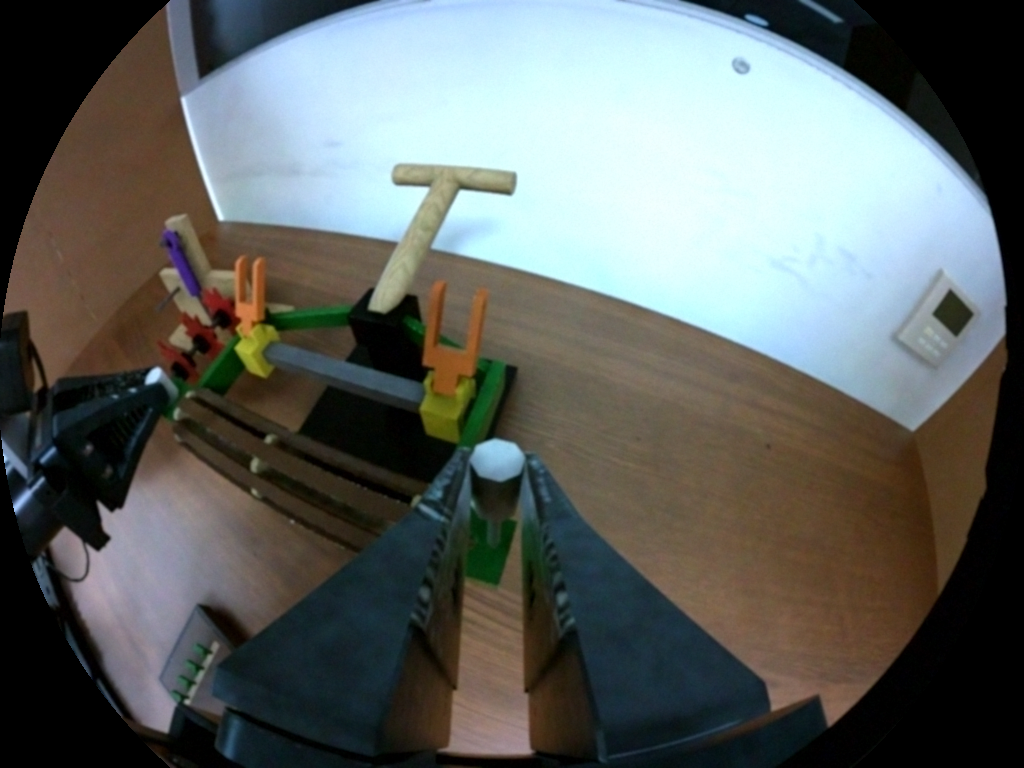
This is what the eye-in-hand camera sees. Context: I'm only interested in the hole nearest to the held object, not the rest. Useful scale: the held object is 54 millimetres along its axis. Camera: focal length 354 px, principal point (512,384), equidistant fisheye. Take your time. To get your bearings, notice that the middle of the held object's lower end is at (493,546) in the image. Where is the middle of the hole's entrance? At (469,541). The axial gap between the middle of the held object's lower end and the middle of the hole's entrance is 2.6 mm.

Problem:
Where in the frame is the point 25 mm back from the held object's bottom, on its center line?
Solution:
(494,514)
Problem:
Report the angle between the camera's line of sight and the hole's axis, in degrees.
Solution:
13
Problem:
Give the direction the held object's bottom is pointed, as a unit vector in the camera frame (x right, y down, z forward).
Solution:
[-0.06, 0.79, 0.62]
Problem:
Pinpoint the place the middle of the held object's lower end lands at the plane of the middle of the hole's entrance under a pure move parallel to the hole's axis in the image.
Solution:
(493,547)
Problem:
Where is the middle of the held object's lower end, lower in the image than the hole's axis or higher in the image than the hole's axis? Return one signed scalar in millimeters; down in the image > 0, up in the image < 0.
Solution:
+2
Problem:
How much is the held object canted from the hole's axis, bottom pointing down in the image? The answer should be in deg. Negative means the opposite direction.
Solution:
+14
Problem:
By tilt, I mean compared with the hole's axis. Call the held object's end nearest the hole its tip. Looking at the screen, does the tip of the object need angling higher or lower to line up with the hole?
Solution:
Higher
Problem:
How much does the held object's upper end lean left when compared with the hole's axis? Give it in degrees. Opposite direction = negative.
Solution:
-1
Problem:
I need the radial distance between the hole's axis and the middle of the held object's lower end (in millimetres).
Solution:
10
